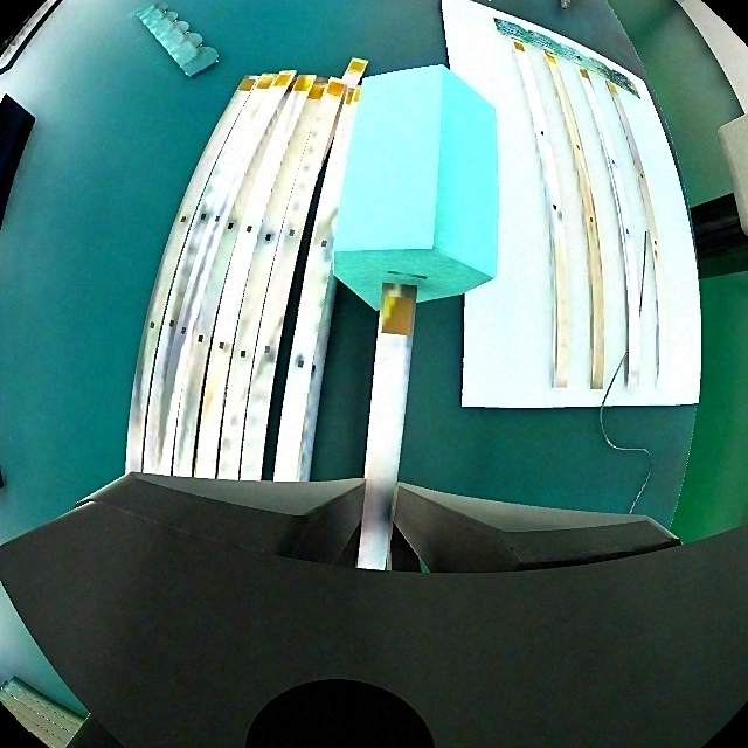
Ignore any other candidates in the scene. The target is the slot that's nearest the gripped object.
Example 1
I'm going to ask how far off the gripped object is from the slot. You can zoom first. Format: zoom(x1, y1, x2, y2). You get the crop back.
zoom(330, 230, 490, 390)
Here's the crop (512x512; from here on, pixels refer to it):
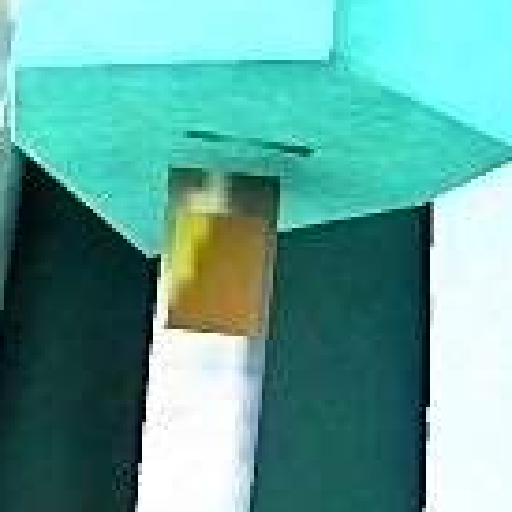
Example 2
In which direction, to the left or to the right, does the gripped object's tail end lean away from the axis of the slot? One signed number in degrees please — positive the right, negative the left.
1
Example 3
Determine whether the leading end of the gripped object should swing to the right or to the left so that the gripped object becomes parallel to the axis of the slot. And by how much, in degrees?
1° right
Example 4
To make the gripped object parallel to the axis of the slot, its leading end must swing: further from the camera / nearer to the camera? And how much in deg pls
5° further
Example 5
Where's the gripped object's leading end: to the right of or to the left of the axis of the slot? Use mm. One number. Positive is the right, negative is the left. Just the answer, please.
-1.8
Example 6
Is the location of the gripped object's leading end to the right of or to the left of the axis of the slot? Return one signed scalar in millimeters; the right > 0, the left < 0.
-1.8
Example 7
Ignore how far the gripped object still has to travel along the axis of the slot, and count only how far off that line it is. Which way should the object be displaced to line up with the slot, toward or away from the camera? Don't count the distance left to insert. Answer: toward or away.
toward
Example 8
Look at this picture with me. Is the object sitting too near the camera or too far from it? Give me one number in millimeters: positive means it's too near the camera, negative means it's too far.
-5.9 mm
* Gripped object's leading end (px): (225, 172)
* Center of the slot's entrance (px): (251, 142)
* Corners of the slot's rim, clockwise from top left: (188, 128), (320, 149), (311, 156), (183, 136)
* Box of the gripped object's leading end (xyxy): [169, 166, 282, 179]
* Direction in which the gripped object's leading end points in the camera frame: [0.09, -0.99, -0.12]
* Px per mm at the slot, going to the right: 13.4
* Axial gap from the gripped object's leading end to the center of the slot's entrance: 1.1 mm
